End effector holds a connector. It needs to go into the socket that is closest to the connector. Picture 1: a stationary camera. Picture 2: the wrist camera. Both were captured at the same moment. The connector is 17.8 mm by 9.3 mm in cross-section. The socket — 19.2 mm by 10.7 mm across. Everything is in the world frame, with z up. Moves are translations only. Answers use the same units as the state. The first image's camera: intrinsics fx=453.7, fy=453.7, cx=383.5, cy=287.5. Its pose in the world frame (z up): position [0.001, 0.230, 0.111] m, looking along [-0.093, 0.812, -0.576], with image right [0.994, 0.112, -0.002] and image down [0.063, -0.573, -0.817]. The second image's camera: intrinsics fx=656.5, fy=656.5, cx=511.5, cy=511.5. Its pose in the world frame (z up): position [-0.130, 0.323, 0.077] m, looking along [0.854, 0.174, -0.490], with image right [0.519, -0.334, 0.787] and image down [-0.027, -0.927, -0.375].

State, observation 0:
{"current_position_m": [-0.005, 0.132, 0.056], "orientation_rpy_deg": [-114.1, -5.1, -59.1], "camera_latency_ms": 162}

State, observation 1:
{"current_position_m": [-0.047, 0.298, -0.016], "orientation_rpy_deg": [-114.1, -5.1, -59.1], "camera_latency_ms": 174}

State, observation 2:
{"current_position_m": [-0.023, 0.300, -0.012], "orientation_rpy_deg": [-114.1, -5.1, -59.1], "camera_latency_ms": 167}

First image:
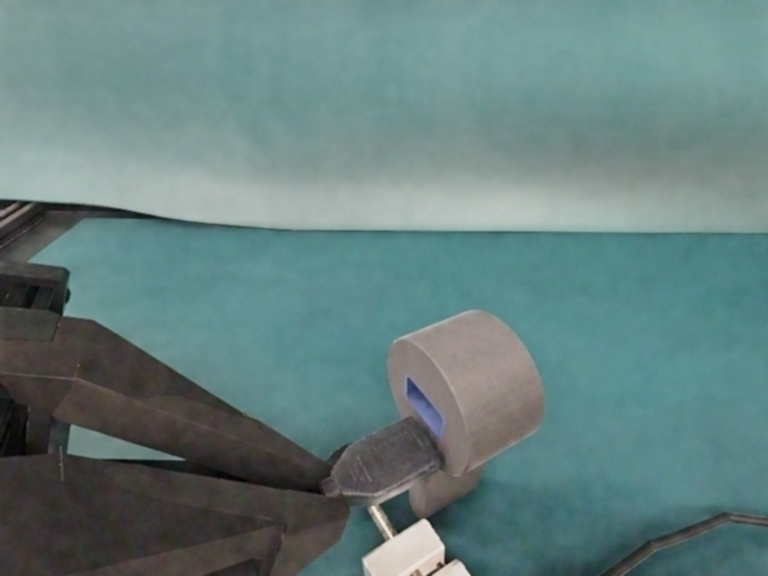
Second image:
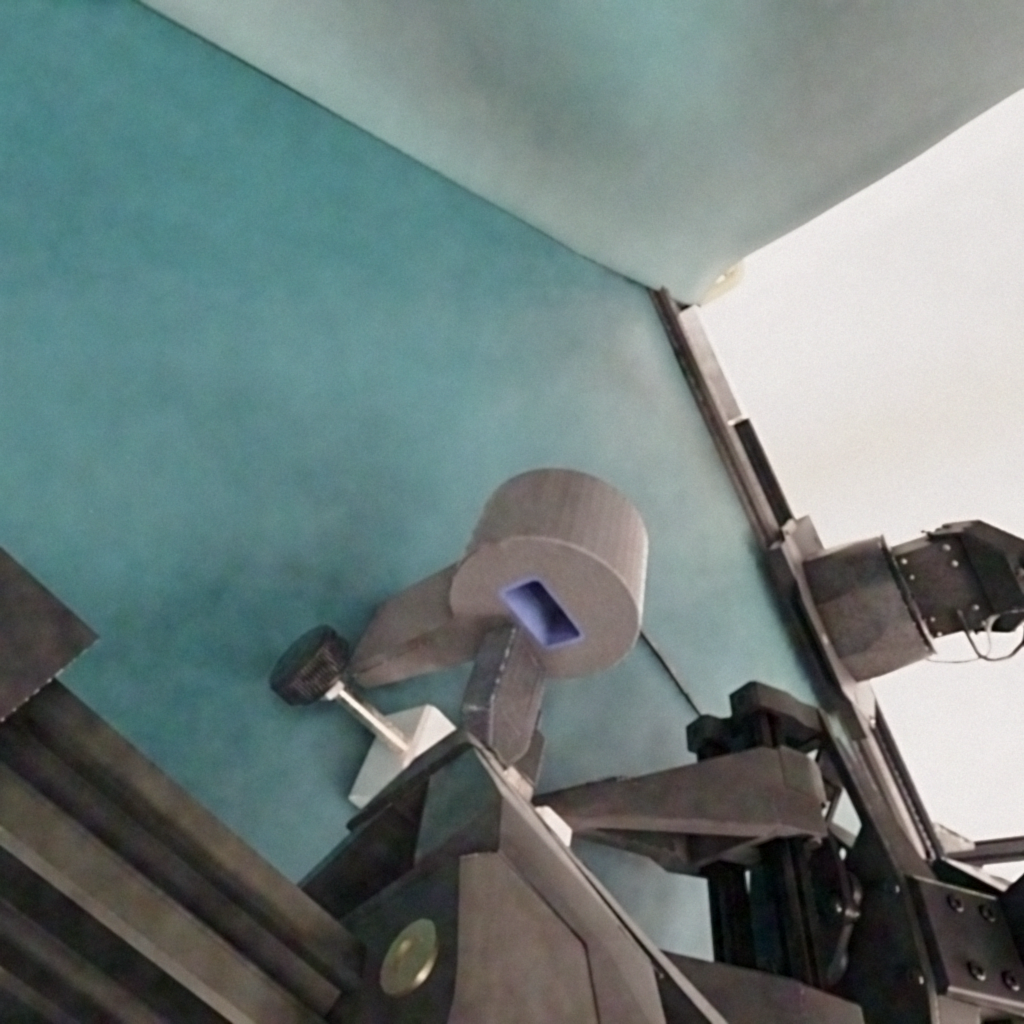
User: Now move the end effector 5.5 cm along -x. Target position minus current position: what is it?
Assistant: [-0.055, 0.000, 0.000]
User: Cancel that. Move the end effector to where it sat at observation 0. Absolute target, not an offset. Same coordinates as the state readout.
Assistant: [-0.005, 0.132, 0.056]
